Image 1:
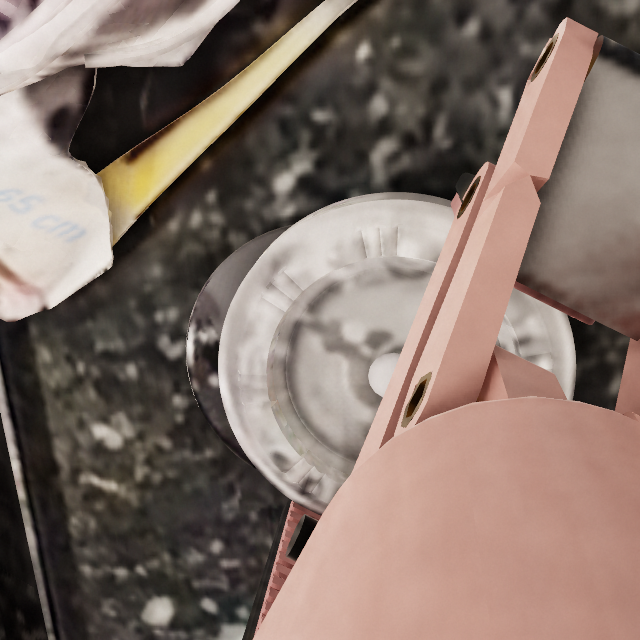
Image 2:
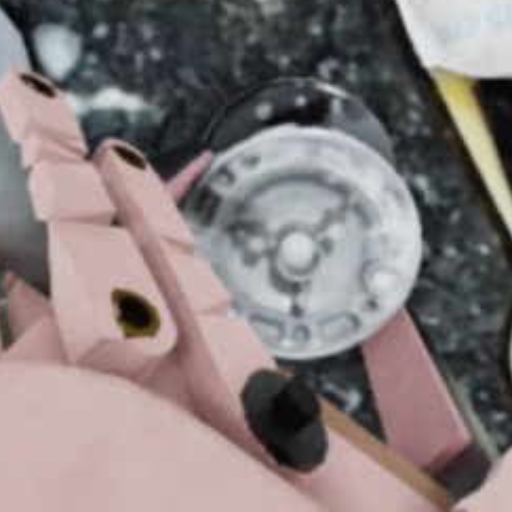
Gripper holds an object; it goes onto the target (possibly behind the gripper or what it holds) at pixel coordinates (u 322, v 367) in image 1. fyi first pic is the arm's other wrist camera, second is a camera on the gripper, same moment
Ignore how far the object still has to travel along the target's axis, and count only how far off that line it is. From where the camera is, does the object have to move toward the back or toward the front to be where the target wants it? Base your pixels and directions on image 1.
back

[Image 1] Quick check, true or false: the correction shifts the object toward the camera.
False

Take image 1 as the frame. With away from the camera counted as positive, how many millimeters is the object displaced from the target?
-8.9 mm

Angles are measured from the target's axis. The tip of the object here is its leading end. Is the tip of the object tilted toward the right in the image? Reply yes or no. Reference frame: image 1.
no

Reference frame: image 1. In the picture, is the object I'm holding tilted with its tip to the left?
Yes

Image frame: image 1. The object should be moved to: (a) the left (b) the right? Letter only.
a
